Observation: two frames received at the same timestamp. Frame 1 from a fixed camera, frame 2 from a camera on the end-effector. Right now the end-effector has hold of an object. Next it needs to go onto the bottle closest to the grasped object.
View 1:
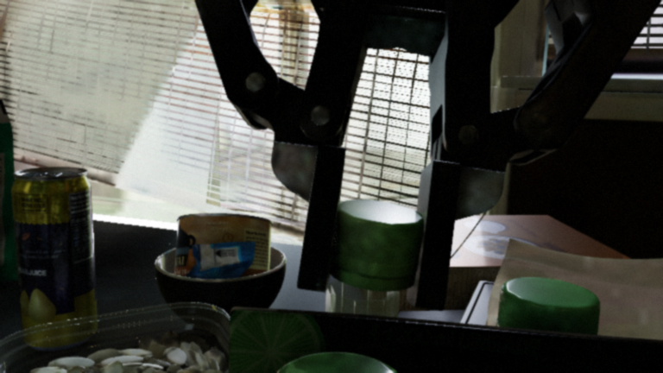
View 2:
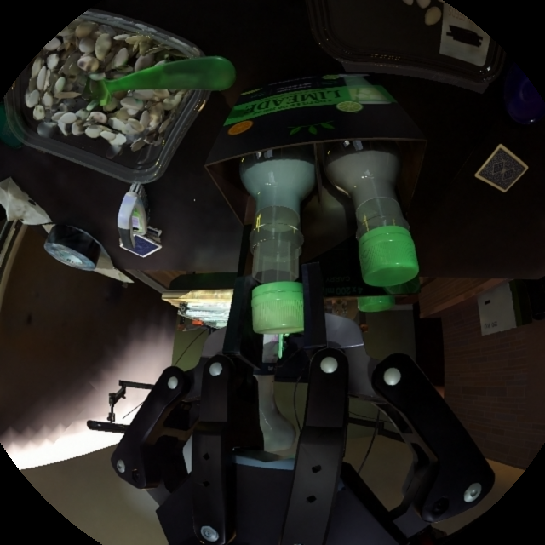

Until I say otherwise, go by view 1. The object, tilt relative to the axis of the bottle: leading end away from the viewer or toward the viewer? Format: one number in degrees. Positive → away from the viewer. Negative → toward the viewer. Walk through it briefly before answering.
If it were straight, the object would be seen about 71° from end-on
It's seen about 69° from end-on
Its rear end leans 71 - 69 = 2° toward the viewer, so its leading end points away from the viewer
=> +2
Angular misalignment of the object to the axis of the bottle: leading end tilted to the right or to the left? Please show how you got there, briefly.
Leading end at x=371, y=272
10 mm back along its center line: x=376, y=238
If it were straight, that would be at x=372, y=237
The difference has a component of 3.4 px to the right
At about 3.69 px/mm, that's 3.4 / 3.69 = 0.9 mm
Its rear end leans asin(0.9 / 10) = 5° that way, so its leading end points to the left
=> left
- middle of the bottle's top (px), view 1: x=362, y=288
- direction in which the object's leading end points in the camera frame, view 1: [-0.12, 0.97, 0.22]
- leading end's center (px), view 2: x=280, y=290
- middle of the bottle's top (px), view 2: x=274, y=277
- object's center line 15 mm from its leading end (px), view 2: x=282, y=324
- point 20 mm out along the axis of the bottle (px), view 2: x=272, y=322
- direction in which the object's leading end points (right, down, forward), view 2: [-0.05, -0.93, 0.37]
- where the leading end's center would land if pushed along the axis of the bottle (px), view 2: x=281, y=278
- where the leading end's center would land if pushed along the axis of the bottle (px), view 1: x=370, y=292
